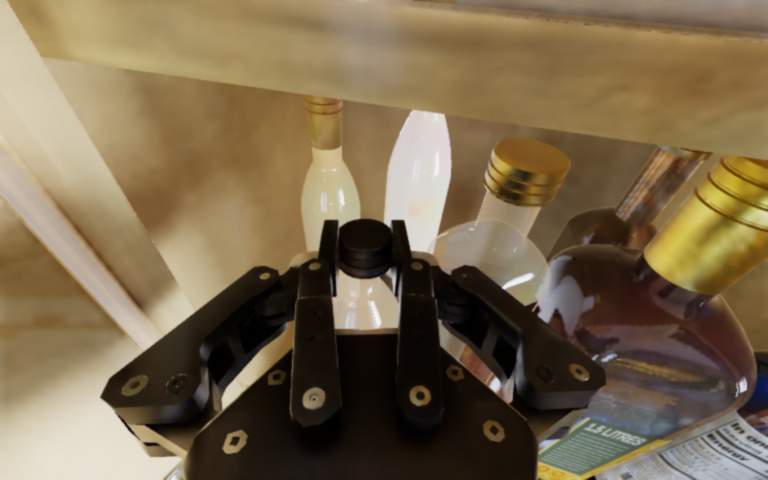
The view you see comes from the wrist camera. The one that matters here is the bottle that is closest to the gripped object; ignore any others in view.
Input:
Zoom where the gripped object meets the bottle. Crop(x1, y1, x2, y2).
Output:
crop(310, 210, 430, 330)
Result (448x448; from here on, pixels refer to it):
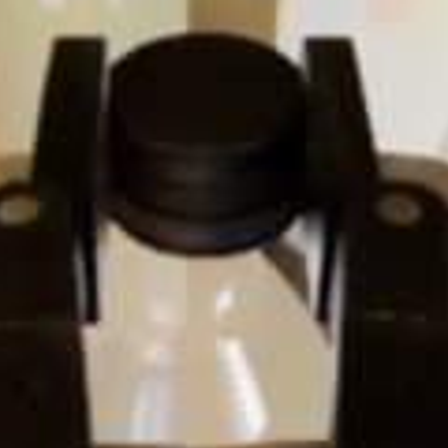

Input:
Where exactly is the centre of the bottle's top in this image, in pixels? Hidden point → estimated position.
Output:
[181, 198]

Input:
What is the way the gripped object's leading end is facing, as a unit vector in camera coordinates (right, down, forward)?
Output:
[-0.04, 0.81, 0.58]

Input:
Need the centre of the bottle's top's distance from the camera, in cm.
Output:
17.5 cm

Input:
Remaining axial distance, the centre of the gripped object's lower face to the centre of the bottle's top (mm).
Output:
3.6 mm

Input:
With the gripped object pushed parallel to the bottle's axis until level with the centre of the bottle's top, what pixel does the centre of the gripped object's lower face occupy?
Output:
[204, 207]

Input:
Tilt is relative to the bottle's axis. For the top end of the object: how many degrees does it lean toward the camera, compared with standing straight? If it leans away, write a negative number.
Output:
-7°

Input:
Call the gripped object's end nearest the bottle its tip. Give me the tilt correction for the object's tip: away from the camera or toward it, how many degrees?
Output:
Away from the camera, 7°

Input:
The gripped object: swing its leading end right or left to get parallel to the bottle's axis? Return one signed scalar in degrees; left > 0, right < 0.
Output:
1

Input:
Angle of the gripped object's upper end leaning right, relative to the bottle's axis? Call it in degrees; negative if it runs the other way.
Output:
-1

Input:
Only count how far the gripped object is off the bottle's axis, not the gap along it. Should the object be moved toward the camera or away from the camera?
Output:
away from the camera

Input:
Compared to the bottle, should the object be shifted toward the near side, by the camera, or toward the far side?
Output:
Toward the far side, 1.8 mm.
